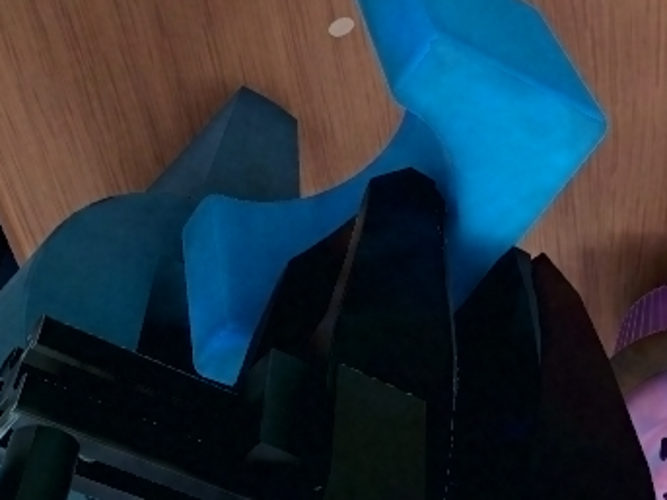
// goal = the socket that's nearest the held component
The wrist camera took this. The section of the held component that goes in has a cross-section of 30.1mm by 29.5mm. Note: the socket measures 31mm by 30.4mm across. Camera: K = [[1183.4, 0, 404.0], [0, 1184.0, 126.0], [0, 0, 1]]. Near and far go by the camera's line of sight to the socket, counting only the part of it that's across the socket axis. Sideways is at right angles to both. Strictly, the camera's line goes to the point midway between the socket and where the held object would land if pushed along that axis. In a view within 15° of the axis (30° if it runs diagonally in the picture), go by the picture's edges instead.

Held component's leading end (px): [268, 331]
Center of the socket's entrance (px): [231, 373]
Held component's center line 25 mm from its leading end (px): [363, 210]
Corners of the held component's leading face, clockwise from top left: [176, 234], [333, 294], [366, 434], [188, 377]
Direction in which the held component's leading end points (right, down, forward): [-0.57, 0.74, 0.36]
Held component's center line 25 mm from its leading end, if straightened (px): [374, 236]
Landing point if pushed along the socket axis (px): [245, 352]

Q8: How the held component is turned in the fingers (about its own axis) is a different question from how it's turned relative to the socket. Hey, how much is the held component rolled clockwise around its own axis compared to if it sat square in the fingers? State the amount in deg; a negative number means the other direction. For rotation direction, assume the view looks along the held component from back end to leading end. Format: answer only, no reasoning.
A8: -7

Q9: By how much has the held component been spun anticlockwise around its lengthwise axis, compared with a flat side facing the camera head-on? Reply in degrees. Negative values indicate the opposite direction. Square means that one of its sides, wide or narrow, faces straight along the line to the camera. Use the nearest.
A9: +31

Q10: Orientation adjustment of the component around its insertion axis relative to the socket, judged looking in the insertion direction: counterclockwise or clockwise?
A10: clockwise

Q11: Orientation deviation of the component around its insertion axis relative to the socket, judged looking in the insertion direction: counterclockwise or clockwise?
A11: counterclockwise

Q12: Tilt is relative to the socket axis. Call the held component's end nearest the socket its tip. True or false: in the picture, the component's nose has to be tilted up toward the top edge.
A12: True

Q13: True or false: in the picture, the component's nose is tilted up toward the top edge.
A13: False

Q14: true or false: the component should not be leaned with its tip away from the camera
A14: false

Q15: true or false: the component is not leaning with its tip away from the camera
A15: true

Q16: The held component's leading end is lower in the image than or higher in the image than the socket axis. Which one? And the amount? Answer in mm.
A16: 0.9 mm higher

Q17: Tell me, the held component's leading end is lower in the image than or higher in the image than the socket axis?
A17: Higher

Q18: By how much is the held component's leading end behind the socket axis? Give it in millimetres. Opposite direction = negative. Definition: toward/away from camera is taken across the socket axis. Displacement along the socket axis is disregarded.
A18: +5.3

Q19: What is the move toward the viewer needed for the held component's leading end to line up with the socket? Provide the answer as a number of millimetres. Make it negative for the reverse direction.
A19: +5.3
